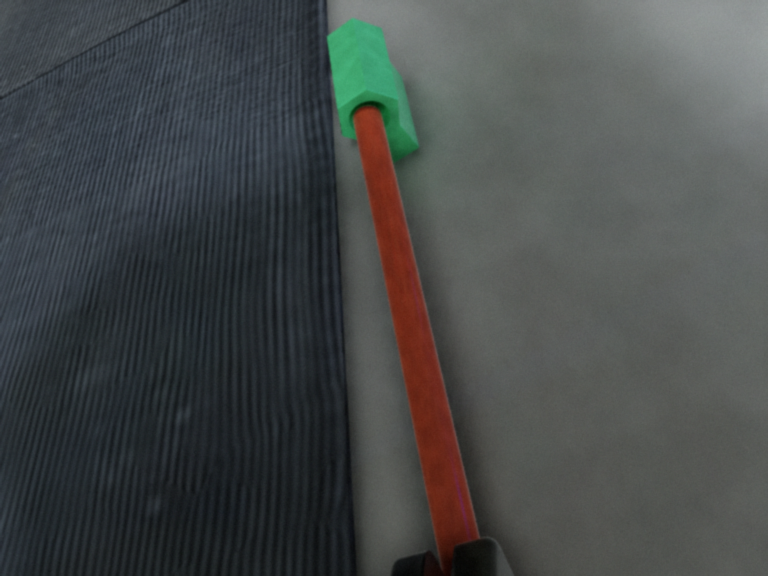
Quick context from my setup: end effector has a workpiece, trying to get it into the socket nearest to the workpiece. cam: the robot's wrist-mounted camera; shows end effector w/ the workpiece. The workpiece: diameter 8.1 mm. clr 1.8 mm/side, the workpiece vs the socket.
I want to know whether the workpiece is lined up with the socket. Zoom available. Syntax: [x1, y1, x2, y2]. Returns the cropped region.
[300, 60, 420, 180]
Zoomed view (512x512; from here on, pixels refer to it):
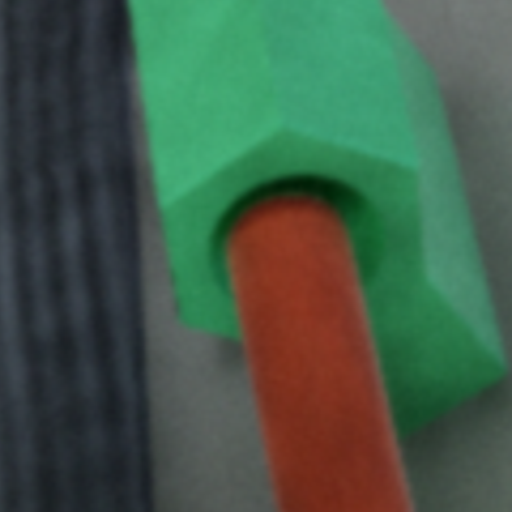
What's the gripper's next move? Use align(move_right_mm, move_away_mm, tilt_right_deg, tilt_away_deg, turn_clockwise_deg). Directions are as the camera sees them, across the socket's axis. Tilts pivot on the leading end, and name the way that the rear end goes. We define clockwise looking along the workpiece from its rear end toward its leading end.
align(0.6, 1.9, -1, -4, 0)
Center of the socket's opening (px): (297, 248)
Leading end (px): (285, 238)
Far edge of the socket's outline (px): (309, 316)
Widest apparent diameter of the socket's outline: 178 px
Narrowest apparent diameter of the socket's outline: 141 px
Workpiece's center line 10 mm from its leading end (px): (309, 347)
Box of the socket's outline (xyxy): [209, 175, 385, 318]
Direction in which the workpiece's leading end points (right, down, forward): [-0.16, -0.83, 0.53]
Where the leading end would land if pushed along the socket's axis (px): (284, 227)
